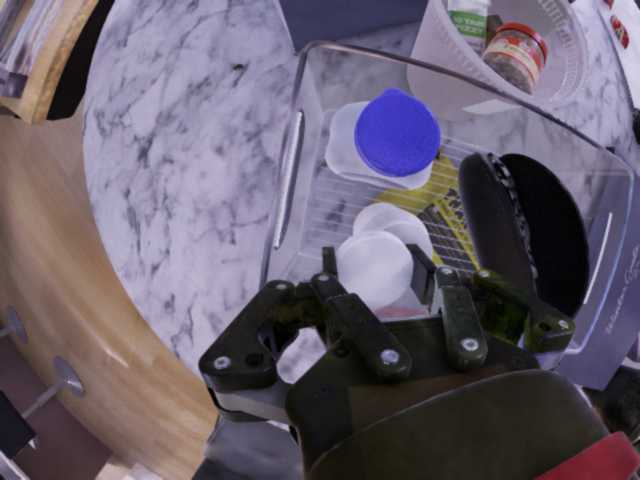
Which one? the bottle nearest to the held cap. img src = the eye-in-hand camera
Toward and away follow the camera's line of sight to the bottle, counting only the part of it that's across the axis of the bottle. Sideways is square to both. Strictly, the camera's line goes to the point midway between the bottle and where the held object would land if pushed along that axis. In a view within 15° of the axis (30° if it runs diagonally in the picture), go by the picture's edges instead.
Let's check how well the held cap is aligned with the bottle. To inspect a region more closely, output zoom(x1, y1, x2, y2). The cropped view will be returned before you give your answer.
zoom(250, 190, 440, 380)
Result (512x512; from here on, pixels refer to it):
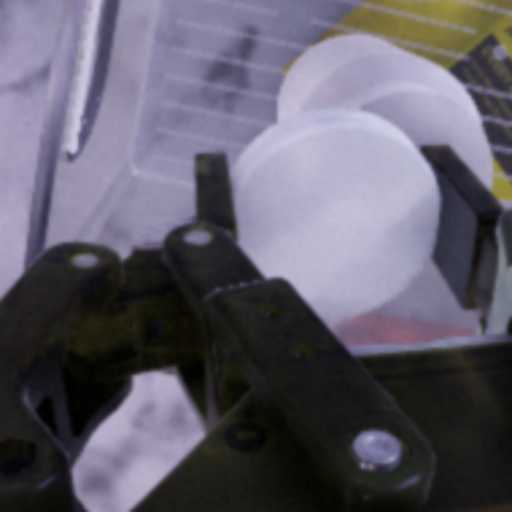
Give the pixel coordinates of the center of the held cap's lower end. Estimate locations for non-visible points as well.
(327, 206)
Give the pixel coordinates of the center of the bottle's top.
(410, 178)
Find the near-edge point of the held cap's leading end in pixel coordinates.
(274, 123)
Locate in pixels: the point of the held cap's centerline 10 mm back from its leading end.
(335, 227)
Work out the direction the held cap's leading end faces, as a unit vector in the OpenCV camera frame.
[-0.02, -0.36, 0.93]
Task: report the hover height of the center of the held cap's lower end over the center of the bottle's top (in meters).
0.0051
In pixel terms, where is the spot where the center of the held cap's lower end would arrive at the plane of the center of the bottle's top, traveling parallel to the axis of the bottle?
(324, 199)
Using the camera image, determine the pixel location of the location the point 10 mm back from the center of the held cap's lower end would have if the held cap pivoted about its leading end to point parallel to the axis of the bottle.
(332, 220)
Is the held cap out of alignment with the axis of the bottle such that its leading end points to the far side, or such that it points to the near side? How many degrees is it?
10.3° to the near side
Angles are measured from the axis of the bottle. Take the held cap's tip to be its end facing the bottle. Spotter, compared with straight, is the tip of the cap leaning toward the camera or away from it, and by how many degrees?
Toward the camera, 10.3°
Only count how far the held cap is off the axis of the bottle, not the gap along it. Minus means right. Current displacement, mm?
19.3 mm
